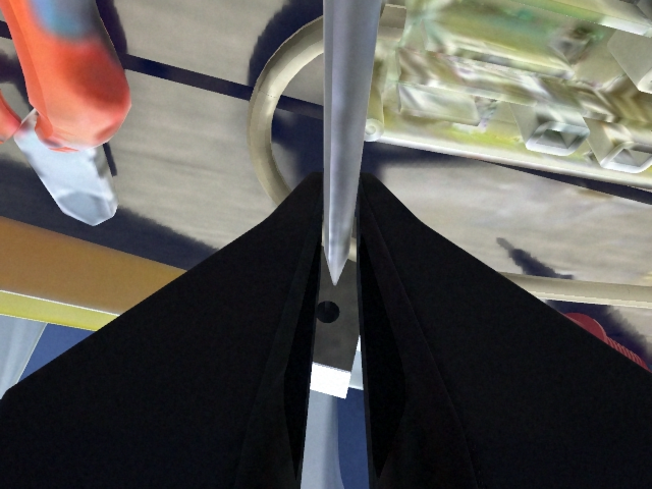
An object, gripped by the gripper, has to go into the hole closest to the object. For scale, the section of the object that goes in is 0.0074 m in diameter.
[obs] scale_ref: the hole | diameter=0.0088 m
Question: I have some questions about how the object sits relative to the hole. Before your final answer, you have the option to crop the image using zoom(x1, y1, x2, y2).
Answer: zoom(260, 210, 410, 360)
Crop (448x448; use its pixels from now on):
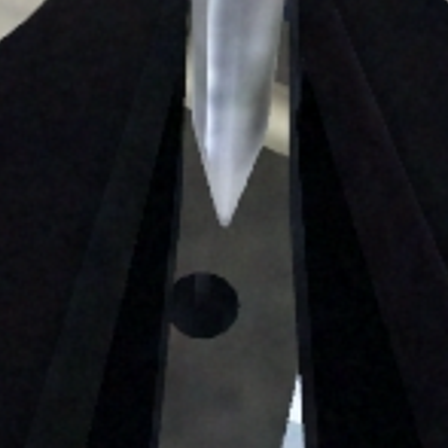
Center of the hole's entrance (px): (202, 304)
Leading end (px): (224, 222)
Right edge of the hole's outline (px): (239, 307)
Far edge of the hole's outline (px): (204, 271)
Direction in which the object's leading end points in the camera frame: [-0.01, 0.57, 0.82]
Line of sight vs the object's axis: 29°
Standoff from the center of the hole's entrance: 15 mm
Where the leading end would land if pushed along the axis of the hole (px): (219, 284)
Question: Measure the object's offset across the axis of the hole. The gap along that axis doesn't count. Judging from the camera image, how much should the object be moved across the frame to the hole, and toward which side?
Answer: 2 mm toward the left
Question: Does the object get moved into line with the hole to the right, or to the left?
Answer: left
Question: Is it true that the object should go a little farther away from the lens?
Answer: No
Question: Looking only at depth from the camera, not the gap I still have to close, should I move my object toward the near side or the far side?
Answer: Toward the near side.
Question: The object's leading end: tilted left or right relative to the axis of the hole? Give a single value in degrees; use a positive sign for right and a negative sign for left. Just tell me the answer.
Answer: 0
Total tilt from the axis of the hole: 1°
